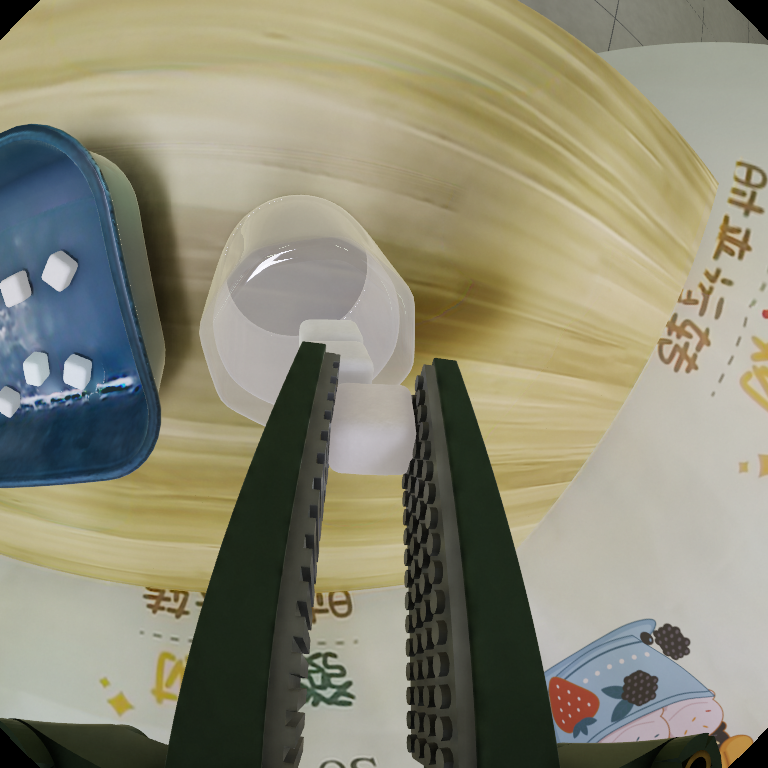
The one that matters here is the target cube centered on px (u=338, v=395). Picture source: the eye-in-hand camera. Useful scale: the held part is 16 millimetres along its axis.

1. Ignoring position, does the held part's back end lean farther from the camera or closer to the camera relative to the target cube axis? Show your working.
If it were straight, the held part would be seen about 39° from end-on
It's seen about 36° from end-on
Its back end leans 39 - 36 = 3° closer to the camera, so its leading end points farther from the camera
So: Closer

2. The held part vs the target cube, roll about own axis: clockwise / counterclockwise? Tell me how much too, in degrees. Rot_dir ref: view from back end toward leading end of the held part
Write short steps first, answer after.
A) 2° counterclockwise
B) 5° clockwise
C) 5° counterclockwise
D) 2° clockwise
Across its leading end, its midline runs from (335, 402) to (407, 405)
Matched to the target cube, that would run from (335, 399) to (407, 407)
So it's rolled about 5° counterclockwise
So: C

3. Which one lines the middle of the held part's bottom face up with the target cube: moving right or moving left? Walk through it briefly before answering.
Leading end at (371, 403), target cube at (338, 395)
Gap along the axis ≈ 4.7 mm
Pushed straight on, it lands at (366, 391)
Its miss has a component of 27.8 px right
Scale that way ≈ 4.44 px/mm
Offset = 27.8 / 4.44 = 6.3 mm
So: Left

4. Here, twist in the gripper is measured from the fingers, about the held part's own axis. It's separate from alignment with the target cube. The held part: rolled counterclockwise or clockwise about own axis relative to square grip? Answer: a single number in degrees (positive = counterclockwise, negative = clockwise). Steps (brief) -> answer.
Across its leading end, its midline runs from (335, 402) to (407, 405)
Square in the fingers, that would run from (335, 399) to (407, 407)
So it's rolled about 5° counterclockwise
So: 5

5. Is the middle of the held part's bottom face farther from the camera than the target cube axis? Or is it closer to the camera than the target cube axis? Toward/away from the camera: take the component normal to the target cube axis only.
Farther

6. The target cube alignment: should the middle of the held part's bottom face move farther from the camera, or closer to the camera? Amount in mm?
Closer, 1.6 mm
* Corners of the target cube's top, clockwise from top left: (306, 366), (375, 365), (366, 420), (304, 423)
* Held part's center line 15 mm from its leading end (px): (370, 452)
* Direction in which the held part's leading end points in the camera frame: [-0.02, -0.55, 0.84]
